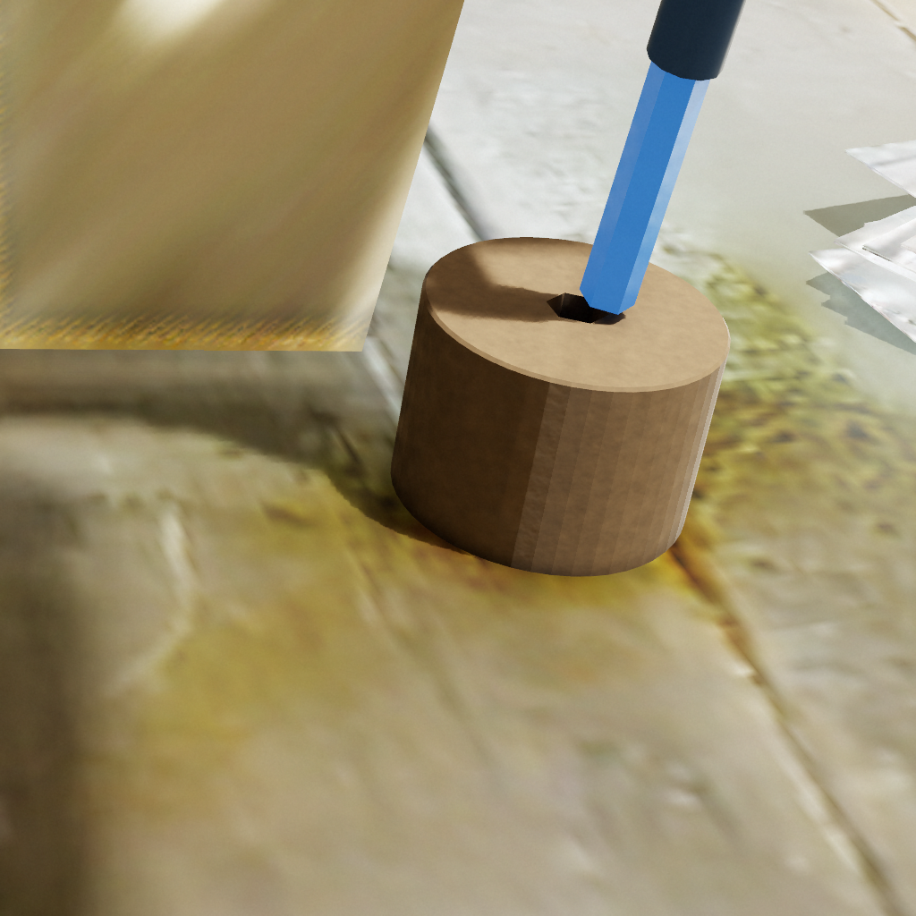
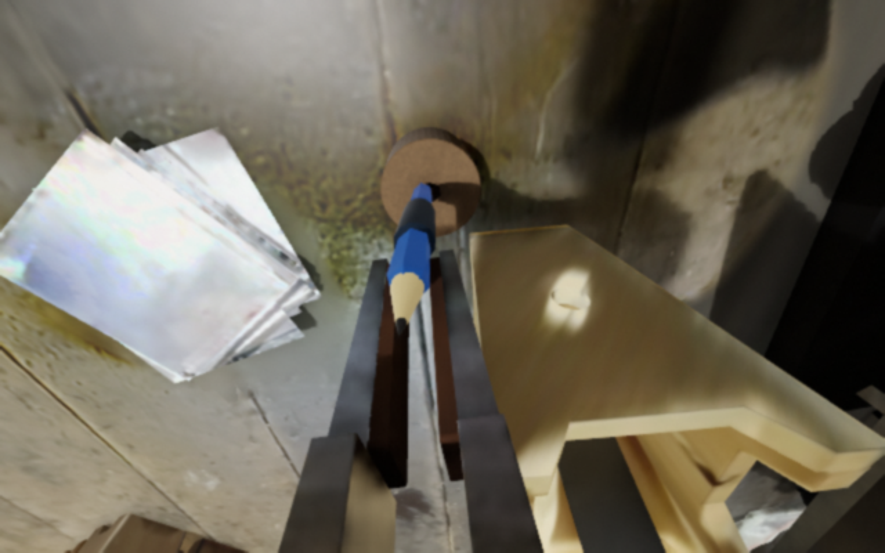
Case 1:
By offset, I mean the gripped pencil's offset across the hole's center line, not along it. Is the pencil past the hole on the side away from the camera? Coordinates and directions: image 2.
No

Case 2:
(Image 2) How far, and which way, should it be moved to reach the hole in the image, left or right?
4.2 mm right

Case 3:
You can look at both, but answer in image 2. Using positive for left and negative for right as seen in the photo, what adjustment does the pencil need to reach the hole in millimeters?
-4.2 mm

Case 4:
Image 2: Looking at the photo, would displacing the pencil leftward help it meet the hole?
No

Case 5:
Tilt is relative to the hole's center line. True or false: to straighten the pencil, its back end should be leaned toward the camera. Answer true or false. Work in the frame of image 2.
false

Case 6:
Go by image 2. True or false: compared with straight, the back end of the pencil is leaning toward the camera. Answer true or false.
true

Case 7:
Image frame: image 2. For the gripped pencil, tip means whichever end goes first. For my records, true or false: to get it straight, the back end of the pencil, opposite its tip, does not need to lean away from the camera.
False
